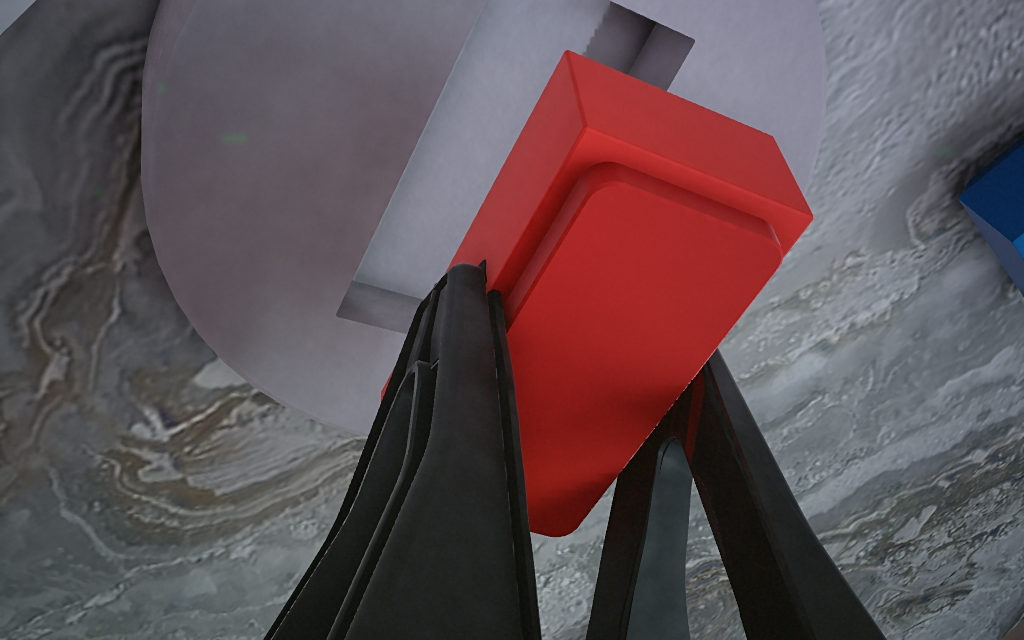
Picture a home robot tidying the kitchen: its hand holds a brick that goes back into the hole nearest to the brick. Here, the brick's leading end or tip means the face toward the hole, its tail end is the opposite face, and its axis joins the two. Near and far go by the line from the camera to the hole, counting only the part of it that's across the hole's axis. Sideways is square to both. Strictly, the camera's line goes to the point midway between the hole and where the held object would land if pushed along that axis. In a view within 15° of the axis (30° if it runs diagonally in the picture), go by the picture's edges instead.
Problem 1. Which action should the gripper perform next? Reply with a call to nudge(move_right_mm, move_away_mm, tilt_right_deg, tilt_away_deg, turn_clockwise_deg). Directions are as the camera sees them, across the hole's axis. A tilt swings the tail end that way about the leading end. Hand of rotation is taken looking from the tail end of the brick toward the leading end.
nudge(-0.1, 1.7, 12, 1, 3)
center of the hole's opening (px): (509,182)
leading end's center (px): (561,274)
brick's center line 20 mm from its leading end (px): (577,366)
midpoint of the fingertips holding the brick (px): (569,321)
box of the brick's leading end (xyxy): [380, 47, 774, 442]
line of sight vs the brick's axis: 38°
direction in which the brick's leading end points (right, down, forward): [-0.07, -0.64, 0.76]
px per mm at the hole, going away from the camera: 5.0
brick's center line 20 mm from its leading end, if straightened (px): (607,356)
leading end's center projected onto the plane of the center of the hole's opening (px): (505,175)
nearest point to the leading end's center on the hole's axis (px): (565,282)
